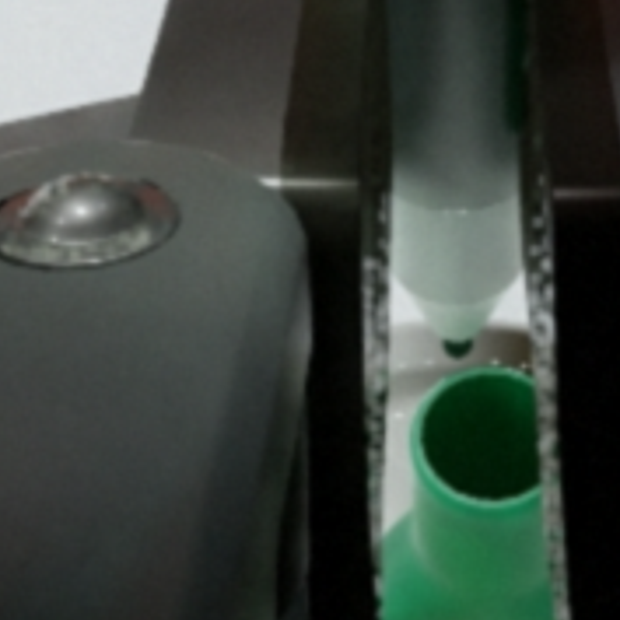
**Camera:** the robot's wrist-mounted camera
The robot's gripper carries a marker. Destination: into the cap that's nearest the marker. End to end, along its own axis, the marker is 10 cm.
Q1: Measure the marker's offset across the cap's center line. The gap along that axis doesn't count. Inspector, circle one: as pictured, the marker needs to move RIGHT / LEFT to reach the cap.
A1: Right
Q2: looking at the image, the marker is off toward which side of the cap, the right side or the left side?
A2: the left side
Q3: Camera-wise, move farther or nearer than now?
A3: Farther
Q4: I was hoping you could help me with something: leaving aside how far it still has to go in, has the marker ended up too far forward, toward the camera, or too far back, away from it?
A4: forward
